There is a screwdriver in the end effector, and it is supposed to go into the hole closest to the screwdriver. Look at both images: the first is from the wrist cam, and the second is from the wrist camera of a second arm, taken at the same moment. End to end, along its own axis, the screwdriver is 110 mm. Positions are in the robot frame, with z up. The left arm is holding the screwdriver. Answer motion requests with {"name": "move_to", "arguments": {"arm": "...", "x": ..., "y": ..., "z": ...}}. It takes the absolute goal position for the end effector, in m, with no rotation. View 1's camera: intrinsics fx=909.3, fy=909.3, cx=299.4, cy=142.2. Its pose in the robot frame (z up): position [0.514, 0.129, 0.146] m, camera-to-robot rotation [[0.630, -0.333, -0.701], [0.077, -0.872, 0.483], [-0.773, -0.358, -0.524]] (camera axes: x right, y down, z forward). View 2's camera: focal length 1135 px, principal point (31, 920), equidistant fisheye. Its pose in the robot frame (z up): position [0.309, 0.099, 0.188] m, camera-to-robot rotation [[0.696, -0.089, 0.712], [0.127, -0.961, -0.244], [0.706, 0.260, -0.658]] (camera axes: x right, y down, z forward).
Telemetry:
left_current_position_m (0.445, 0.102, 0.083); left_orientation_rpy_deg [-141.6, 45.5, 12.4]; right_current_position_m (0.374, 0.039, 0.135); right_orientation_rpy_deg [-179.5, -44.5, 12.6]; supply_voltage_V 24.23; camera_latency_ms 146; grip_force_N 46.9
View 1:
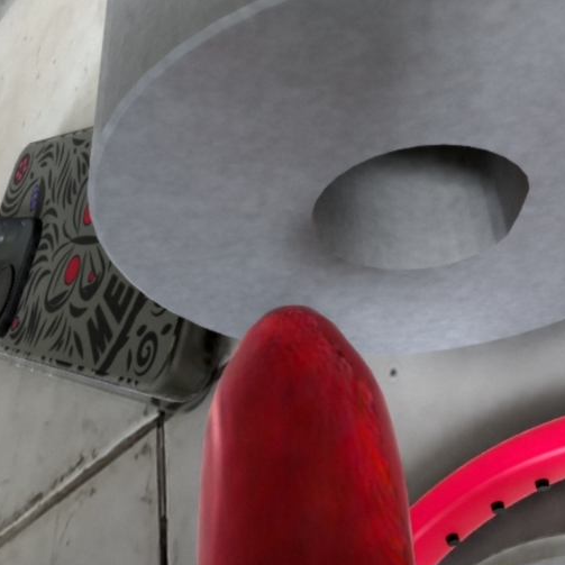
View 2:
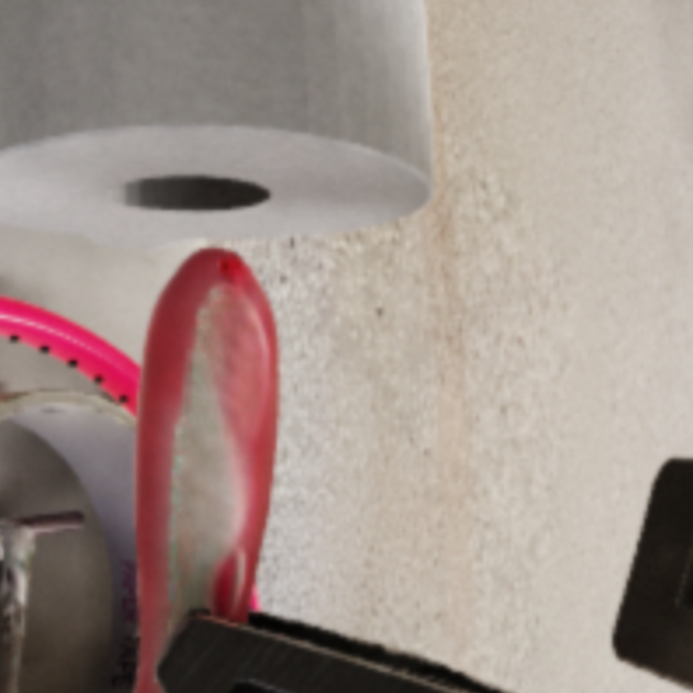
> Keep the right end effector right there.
{"name": "move_to", "arguments": {"arm": "right", "x": 0.374, "y": 0.039, "z": 0.135}}
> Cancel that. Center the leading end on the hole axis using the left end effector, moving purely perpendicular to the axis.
{"name": "move_to", "arguments": {"arm": "left", "x": 0.455, "y": 0.104, "z": 0.070}}
